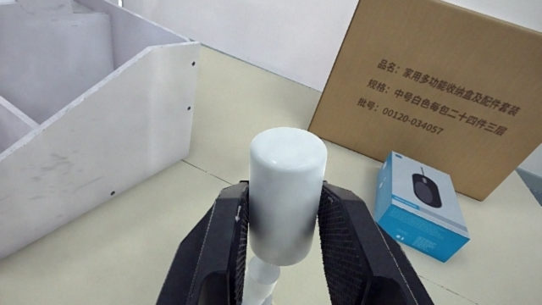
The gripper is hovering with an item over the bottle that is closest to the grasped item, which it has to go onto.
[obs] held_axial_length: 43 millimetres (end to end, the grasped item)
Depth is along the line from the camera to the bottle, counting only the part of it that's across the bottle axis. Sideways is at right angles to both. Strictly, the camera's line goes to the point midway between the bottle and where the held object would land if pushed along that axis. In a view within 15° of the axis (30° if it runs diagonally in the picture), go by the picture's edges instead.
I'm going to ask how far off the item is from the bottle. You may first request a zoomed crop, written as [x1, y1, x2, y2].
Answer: [210, 75, 440, 305]
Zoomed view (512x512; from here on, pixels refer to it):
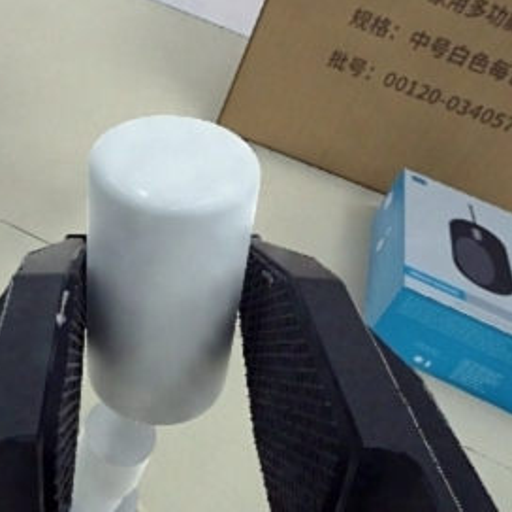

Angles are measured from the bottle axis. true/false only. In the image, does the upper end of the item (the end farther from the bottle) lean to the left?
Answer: true

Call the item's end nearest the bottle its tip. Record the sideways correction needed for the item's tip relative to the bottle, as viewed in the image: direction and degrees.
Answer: Left, 12°

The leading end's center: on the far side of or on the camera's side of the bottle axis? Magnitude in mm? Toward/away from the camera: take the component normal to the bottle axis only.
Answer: camera's side, 1 mm
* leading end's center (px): x=156, y=363
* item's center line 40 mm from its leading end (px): x=173, y=167
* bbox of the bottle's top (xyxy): [85, 395, 157, 464]
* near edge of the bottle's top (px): x=107, y=460
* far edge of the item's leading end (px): x=177, y=315
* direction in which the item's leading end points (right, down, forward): [-0.04, 0.83, 0.55]
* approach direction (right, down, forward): [-0.26, 0.79, 0.56]
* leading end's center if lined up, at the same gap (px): x=154, y=355
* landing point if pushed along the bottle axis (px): x=123, y=436
